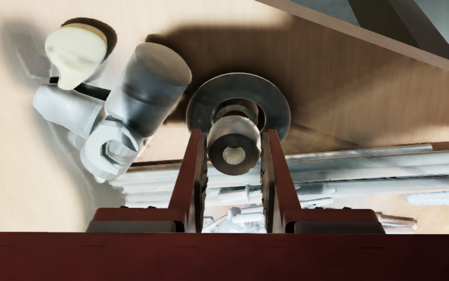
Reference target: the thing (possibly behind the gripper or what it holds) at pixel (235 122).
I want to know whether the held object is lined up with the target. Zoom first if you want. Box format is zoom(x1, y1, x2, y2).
zoom(150, 50, 310, 210)
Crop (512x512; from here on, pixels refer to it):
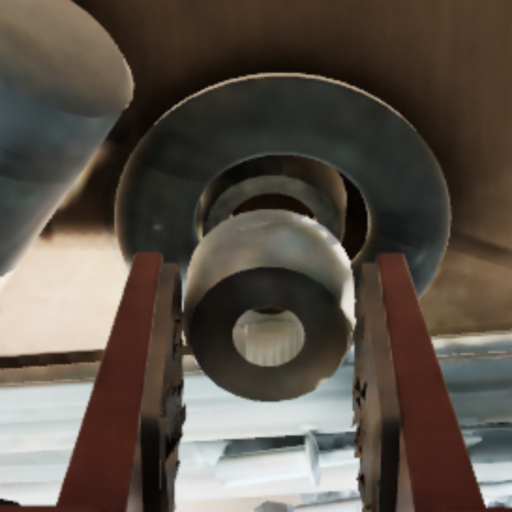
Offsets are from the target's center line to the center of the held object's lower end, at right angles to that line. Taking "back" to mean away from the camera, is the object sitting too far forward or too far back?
too far forward
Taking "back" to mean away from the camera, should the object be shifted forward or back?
back
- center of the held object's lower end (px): (269, 283)
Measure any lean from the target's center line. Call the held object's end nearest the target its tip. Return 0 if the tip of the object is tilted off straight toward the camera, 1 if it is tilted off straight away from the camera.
1
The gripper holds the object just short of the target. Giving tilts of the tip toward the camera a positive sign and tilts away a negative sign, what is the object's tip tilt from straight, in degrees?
-7°
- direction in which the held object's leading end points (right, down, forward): [0.03, -0.49, 0.87]
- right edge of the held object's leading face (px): (353, 285)
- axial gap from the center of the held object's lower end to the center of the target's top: 25.6 mm
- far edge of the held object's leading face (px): (268, 353)
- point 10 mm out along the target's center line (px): (271, 269)
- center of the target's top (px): (272, 231)
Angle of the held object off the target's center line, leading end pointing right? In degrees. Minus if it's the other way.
0
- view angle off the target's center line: 34°
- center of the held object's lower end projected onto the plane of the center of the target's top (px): (272, 182)
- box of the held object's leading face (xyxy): [187, 209, 353, 353]
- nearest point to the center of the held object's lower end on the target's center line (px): (269, 335)
